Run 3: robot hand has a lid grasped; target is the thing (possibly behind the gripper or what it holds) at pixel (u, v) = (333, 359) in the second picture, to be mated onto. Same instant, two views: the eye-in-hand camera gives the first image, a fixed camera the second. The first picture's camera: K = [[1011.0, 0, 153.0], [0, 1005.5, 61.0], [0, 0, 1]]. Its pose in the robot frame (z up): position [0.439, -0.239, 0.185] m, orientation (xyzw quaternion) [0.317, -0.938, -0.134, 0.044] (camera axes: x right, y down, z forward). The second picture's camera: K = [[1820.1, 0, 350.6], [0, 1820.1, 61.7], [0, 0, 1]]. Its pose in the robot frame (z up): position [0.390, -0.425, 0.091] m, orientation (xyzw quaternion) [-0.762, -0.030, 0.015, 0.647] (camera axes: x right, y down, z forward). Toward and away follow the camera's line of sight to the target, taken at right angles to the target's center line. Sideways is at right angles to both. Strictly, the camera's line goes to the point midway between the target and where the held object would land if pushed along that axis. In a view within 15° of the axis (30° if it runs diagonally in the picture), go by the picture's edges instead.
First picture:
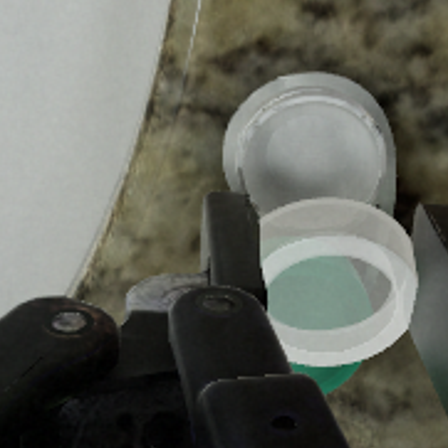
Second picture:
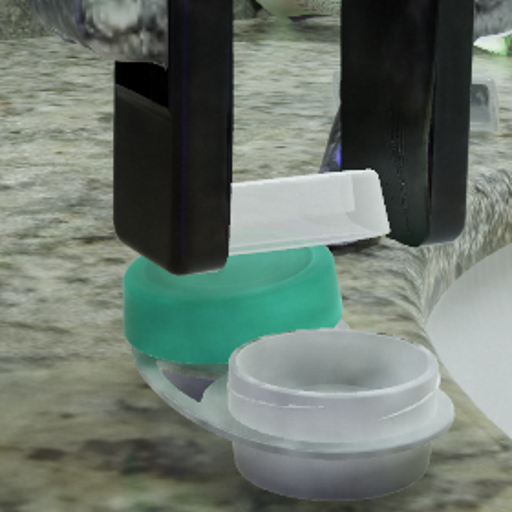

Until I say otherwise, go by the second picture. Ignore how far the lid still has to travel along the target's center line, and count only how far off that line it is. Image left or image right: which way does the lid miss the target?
Image left

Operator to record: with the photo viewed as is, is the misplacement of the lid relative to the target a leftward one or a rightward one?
Leftward

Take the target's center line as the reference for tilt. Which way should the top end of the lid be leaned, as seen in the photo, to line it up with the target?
Right

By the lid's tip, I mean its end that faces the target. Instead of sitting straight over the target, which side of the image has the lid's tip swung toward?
Right

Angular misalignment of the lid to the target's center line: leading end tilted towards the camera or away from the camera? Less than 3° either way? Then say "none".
Towards

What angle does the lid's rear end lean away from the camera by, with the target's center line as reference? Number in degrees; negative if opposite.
+13.1

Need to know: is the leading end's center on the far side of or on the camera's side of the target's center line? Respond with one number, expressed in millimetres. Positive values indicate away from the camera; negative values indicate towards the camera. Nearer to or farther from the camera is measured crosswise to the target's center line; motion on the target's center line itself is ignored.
+11.8

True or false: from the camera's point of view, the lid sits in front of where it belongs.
False

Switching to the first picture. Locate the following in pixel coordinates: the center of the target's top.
(312, 166)

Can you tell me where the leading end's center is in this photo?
(322, 268)

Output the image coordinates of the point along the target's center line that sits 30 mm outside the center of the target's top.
(341, 240)

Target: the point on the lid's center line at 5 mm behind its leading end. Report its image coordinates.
(325, 289)

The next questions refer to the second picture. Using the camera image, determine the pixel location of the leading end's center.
(272, 246)

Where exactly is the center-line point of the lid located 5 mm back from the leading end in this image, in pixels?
(268, 209)

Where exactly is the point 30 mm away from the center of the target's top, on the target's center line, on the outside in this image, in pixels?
(336, 130)

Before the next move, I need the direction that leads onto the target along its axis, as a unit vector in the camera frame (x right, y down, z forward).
[-0.02, 0.99, 0.16]

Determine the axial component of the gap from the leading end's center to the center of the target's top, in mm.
11.7

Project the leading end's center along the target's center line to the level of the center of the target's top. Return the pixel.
(271, 330)

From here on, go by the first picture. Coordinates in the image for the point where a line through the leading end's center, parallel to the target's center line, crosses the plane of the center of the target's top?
(312, 238)
